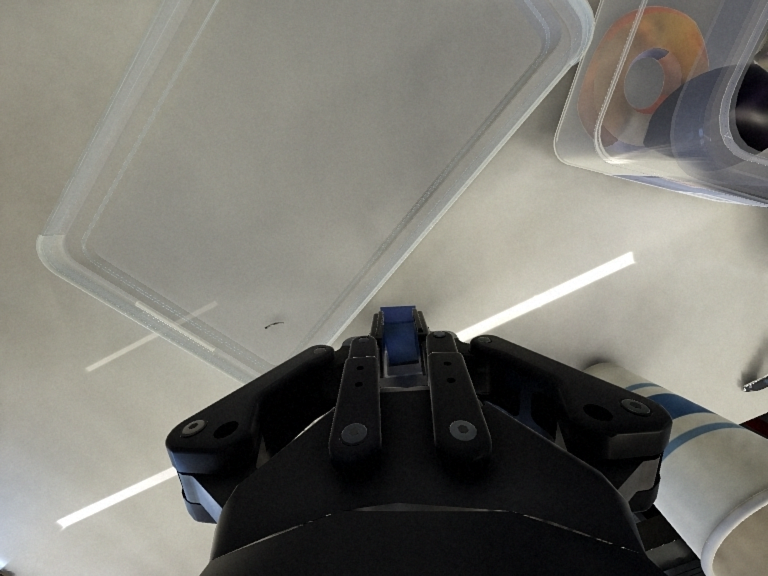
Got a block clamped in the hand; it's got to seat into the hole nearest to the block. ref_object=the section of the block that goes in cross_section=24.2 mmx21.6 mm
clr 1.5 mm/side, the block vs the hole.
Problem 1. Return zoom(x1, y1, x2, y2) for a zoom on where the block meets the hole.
zoom(350, 290, 450, 390)
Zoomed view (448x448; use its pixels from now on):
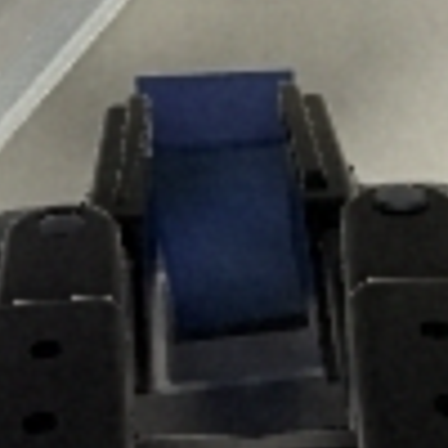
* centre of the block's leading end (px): (241, 281)
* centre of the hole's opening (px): (249, 317)
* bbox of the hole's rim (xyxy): [163, 260, 335, 381]
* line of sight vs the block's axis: 59 degrees
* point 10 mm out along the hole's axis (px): (242, 255)
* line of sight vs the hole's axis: 57 degrees
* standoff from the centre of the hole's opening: 2.9 mm
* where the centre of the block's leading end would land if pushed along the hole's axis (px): (242, 298)
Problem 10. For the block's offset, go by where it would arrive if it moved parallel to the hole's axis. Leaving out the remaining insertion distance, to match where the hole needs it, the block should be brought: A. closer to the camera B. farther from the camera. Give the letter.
A
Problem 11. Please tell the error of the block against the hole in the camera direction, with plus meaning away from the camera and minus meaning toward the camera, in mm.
+5.0 mm
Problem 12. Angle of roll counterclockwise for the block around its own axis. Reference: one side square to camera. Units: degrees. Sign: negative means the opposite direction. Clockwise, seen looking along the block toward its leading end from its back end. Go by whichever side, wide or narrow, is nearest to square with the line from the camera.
2
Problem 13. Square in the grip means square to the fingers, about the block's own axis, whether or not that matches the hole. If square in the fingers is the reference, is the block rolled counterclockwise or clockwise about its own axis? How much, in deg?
4 degrees counterclockwise
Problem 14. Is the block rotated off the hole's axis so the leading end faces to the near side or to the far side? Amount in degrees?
0 degrees
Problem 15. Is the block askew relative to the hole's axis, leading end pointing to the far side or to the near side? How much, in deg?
0 degrees
